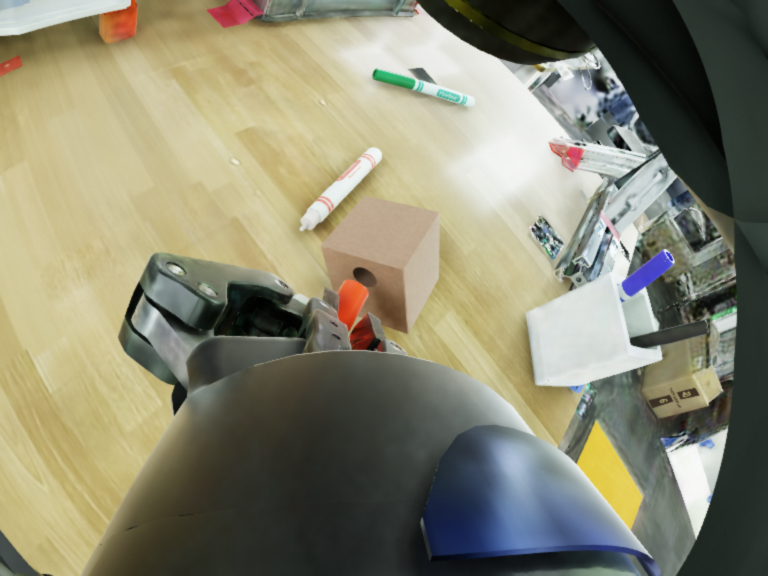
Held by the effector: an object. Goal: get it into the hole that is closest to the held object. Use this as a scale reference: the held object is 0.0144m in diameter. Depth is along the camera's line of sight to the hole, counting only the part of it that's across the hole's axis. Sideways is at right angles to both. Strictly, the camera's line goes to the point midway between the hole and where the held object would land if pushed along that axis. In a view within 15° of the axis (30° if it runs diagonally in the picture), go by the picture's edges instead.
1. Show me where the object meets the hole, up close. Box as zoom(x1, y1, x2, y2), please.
zoom(300, 210, 430, 340)
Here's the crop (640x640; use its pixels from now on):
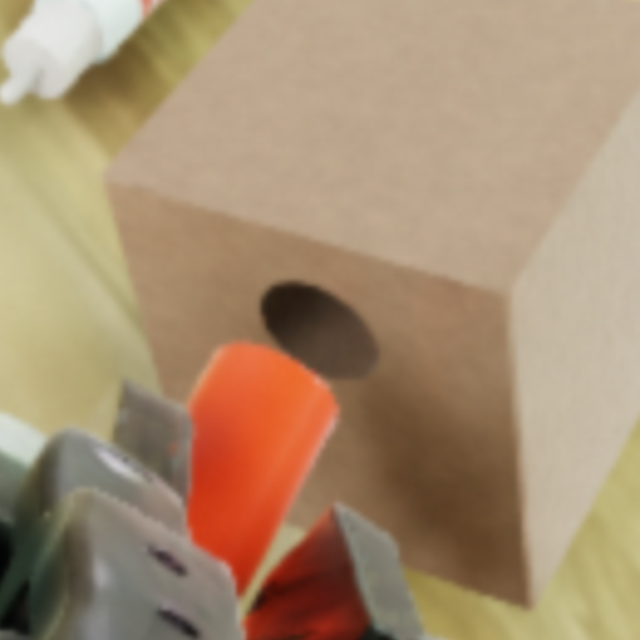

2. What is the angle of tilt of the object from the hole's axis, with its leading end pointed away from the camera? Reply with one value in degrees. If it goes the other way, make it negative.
-5.8

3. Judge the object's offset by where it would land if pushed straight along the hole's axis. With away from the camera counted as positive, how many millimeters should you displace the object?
8.7 mm

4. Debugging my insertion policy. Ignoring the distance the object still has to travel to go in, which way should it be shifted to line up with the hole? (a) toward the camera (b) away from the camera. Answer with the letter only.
b

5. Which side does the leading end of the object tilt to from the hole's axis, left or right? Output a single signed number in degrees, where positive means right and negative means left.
-6.1

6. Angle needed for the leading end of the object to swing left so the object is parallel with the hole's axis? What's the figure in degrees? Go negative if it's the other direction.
-6.1
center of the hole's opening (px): (319,332)
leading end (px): (276,384)
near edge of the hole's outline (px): (341,300)
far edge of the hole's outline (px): (297,362)
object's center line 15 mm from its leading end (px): (212,501)
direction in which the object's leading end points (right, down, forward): [0.40, -0.79, 0.47]
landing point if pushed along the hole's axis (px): (341,292)
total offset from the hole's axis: 8.7 mm
